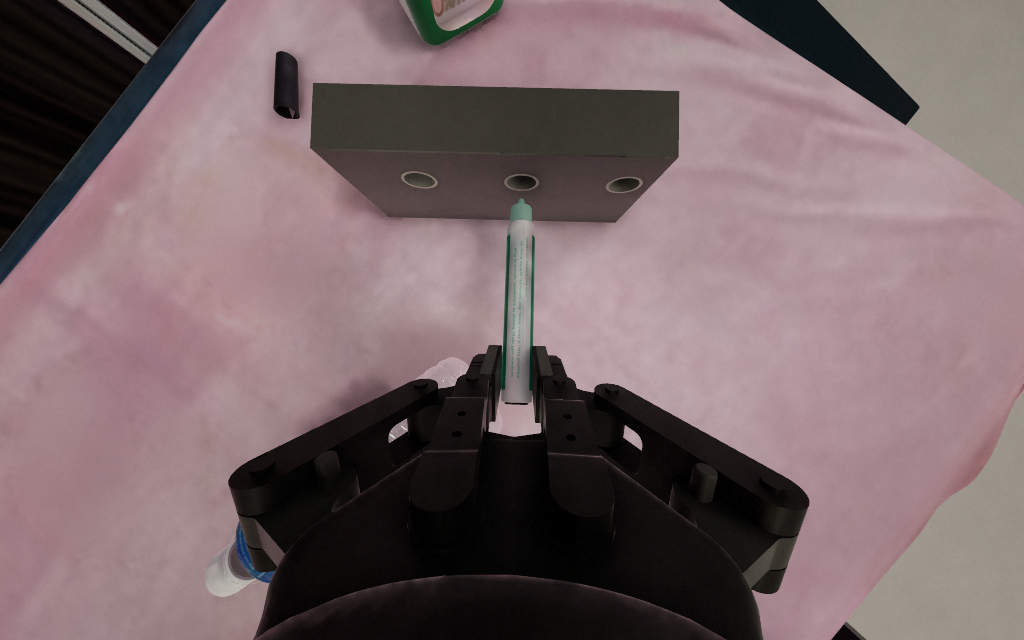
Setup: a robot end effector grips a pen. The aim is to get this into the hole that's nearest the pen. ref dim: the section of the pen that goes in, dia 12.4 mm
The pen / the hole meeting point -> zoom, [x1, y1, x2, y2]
[470, 170, 600, 300]
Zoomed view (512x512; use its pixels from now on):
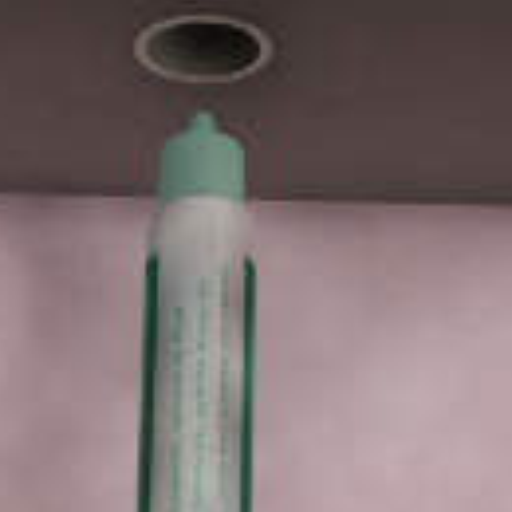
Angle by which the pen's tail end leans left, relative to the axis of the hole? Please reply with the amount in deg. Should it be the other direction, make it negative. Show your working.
Leading end at (202, 113)
50 mm back along its center line: (194, 420)
If it were straight, that would be at (194, 441)
The difference has a component of 0.2 px left
At about 6.83 px/mm, that's 0.2 / 6.83 = 0.0 mm
Its tail end leans asin(0.0 / 50) = 0° that way
=> 0
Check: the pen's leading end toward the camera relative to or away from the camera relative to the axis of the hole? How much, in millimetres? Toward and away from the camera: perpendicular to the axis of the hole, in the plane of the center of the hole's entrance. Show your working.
Leading end at (202, 113), hole at (203, 50)
Gap along the axis ≈ 6.9 mm
Pushed straight in, it lands at (204, 68)
Its miss has a component of 18.2 px away from the camera
Scale that way ≈ 3.17 px/mm
Offset = 18.2 / 3.17 = 5.7 mm
=> 5.7 mm away
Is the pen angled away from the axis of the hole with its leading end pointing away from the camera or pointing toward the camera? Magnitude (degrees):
13° away
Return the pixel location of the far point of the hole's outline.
(202, 77)
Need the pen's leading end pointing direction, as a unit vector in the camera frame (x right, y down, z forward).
[0.03, -0.97, 0.24]
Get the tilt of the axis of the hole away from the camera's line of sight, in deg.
64
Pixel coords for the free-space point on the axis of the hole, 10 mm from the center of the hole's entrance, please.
(201, 117)
